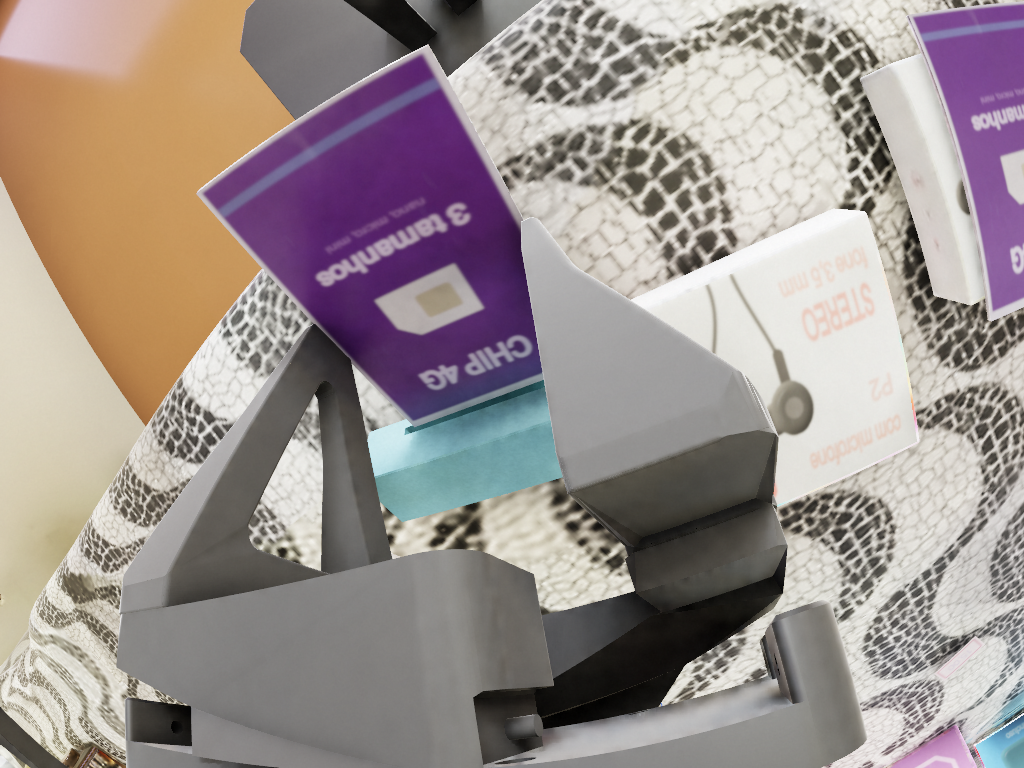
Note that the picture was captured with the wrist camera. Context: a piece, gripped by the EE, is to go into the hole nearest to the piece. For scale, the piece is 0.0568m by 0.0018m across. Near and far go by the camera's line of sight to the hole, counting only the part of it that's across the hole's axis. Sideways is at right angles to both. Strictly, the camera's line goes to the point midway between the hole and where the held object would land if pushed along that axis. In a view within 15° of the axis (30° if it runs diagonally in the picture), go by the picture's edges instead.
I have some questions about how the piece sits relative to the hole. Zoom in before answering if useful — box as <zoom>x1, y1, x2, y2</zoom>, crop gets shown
<zoom>270, 0, 840, 570</zoom>
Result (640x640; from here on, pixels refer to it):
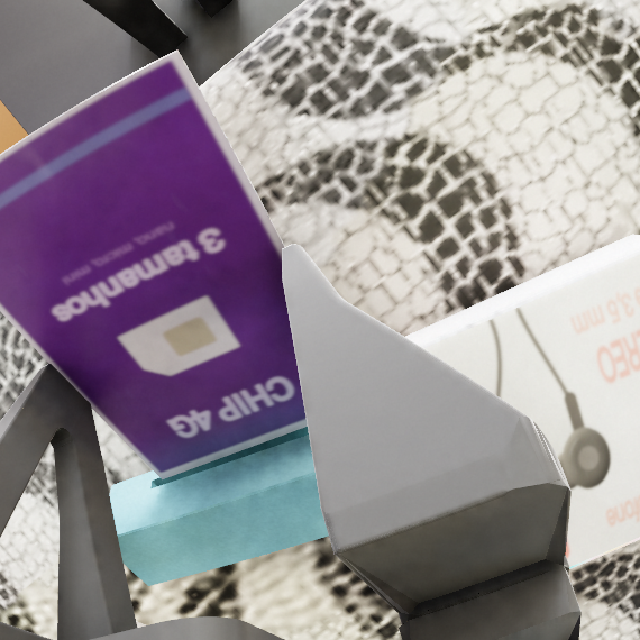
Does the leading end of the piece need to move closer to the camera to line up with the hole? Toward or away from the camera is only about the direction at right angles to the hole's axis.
No
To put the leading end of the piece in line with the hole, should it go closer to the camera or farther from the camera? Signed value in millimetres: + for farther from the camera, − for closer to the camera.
2.6
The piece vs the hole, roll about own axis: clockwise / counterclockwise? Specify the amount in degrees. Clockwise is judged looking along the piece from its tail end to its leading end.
Counterclockwise, 1°
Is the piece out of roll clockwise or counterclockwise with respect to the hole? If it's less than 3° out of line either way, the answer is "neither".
neither
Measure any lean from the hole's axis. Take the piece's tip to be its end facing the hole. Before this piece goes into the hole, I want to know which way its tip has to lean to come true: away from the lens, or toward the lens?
Toward the lens
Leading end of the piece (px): (257, 441)
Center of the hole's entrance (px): (245, 452)
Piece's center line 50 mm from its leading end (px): (152, 300)
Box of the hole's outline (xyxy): [150, 411, 351, 489]
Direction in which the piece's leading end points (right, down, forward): [0.41, 0.58, 0.71]
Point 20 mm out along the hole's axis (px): (208, 398)
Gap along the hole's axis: 2.6 mm
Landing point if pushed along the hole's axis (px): (262, 448)
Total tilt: 6°
